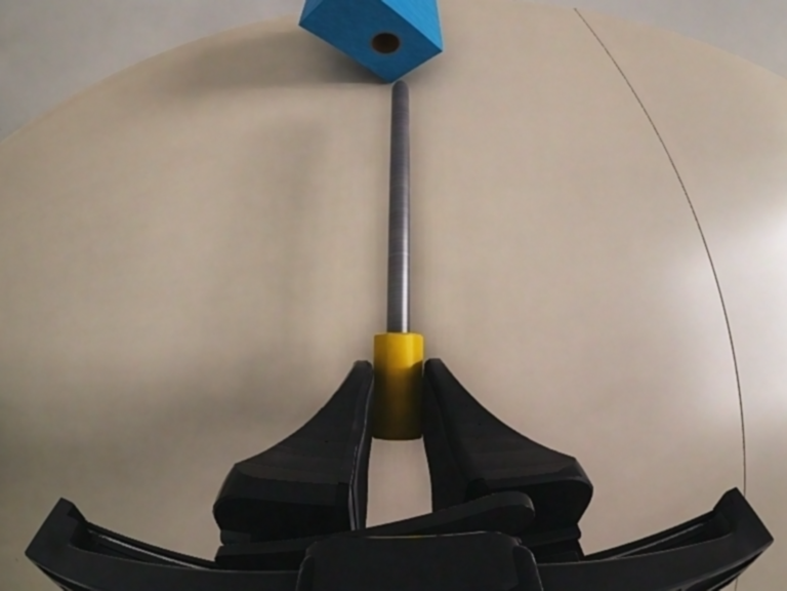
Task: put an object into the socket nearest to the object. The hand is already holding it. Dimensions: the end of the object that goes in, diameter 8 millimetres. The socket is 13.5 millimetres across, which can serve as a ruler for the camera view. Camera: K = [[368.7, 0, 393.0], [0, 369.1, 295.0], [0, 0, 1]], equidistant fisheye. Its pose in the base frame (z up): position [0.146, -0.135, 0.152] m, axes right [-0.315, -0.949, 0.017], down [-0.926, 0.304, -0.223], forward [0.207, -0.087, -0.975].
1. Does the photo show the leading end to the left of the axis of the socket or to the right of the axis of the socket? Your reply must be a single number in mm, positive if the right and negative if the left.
7
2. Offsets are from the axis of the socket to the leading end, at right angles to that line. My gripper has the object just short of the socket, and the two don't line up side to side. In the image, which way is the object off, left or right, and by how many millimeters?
Right, 7 mm
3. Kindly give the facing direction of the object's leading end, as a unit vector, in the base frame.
[0.94, -0.33, -0.01]
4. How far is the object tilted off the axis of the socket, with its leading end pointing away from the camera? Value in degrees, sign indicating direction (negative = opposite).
1
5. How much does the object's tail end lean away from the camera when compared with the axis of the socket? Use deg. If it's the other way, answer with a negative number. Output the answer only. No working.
-1
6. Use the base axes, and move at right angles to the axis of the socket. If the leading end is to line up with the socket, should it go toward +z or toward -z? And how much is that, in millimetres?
+z, 3 mm
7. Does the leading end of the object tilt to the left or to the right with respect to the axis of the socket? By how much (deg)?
right, 1°
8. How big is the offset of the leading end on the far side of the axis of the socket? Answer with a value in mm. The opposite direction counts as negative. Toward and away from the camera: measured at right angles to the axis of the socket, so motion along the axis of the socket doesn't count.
3
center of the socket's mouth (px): (385,43)
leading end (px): (400,83)
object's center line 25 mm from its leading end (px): (400,123)
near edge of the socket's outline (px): (385,33)
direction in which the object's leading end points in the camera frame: [0.01, -0.97, 0.23]
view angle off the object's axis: 44°
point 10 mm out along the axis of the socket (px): (385,55)
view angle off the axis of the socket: 38°
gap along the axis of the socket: 27 mm
